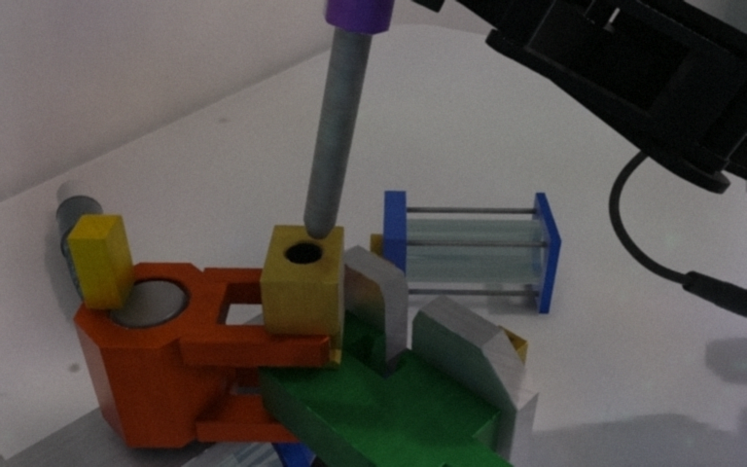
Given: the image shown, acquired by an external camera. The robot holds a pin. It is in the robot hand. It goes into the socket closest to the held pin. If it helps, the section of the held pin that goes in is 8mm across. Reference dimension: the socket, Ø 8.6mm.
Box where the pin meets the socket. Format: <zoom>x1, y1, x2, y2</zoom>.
<zoom>270, 140, 430, 300</zoom>
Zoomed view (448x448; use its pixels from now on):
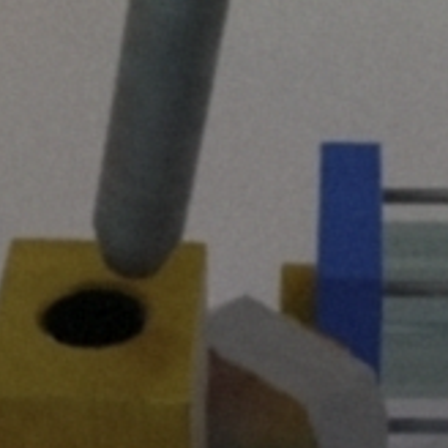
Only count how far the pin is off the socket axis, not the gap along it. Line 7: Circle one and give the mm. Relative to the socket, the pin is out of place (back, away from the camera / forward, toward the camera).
Back, away from the camera, 3 mm
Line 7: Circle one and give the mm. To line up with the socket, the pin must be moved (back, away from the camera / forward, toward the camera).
Forward, toward the camera, 3 mm
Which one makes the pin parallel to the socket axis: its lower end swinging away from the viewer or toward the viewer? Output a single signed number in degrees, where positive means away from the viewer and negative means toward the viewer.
0
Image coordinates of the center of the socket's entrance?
(95, 314)
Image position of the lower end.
(131, 264)
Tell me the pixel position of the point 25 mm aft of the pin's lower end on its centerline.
(177, 7)
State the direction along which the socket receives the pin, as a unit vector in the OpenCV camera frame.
[0.01, 0.83, 0.56]
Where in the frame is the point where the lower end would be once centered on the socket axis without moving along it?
(93, 284)
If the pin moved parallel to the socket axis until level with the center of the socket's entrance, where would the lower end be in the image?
(133, 295)
